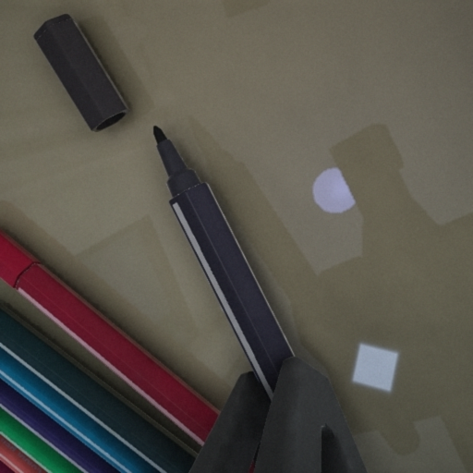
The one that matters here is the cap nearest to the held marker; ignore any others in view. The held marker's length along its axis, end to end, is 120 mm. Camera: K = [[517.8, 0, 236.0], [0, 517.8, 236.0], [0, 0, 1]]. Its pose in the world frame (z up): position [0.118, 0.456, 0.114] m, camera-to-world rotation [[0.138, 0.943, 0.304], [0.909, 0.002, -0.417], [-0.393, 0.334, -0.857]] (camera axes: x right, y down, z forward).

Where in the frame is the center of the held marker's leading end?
[154, 125]

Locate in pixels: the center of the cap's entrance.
[111, 121]

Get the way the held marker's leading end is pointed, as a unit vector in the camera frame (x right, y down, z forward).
[-0.45, -0.89, 0.01]

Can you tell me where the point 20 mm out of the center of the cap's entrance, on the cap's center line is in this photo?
[153, 190]

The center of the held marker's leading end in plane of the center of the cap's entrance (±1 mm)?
No

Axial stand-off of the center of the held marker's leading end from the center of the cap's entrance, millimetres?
7.6 mm

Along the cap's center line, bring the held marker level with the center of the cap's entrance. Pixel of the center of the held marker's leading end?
[136, 96]

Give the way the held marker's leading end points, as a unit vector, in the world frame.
[-0.90, -0.41, -0.13]

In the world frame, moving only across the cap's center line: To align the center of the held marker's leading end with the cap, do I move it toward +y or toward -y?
-y

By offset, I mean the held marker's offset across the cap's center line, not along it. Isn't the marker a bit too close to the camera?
Yes

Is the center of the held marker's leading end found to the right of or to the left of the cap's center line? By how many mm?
Right, 8.3 mm

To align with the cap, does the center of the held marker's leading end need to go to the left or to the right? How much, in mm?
Left, 8.3 mm

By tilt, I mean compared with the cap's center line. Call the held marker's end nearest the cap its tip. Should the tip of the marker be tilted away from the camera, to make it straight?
No

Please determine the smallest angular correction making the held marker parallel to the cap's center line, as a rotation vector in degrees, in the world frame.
[-3, 7, 0]

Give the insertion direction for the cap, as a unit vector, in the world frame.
[-0.90, -0.43, 0.00]

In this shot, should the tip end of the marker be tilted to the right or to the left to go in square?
It should be tilted to the left.

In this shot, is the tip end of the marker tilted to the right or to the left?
It's tilted to the right.
